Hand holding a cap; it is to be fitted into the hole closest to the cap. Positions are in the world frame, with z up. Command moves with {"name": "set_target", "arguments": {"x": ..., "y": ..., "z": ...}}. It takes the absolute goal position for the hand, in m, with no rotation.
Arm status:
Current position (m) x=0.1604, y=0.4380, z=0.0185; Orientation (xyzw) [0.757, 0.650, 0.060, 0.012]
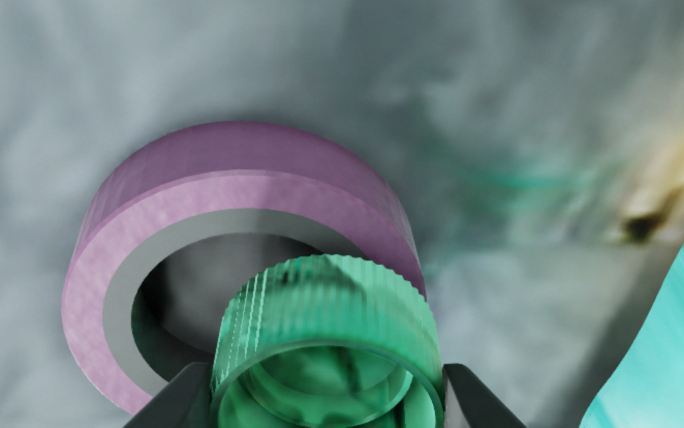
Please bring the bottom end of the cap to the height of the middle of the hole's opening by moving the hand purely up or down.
{"name": "set_target", "arguments": {"x": 0.1604, "y": 0.4380, "z": 0.0157}}
